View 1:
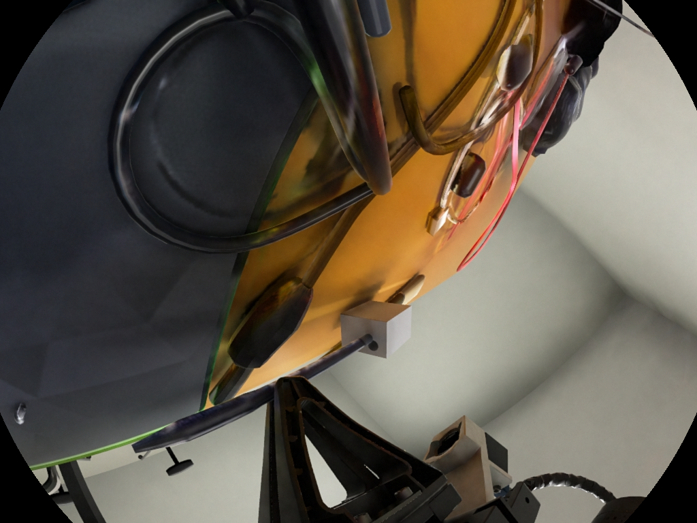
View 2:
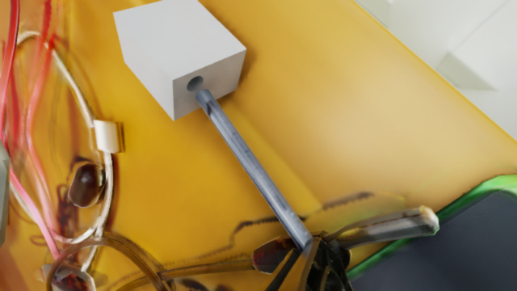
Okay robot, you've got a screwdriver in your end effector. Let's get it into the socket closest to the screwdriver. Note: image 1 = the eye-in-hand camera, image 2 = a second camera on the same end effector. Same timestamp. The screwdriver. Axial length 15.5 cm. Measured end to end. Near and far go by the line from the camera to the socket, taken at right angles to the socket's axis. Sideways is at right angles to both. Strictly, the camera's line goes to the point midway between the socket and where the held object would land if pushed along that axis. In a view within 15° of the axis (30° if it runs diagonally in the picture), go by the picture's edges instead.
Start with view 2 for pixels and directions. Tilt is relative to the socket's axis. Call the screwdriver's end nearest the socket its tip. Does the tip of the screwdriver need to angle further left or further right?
Further left
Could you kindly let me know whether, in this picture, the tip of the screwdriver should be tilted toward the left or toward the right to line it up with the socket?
The tip should be tilted toward the left.
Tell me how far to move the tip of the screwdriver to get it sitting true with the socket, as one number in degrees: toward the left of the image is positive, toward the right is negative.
6°
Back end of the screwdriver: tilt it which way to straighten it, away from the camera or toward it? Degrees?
Toward the camera, 2°
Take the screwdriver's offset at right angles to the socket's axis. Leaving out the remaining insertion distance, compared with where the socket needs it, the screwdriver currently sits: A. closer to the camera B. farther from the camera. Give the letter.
B
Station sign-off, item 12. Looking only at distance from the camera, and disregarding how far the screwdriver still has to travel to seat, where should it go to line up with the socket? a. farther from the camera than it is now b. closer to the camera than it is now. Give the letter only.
b
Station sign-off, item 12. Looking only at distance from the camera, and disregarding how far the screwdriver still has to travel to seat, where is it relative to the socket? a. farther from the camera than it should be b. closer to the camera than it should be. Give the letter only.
a
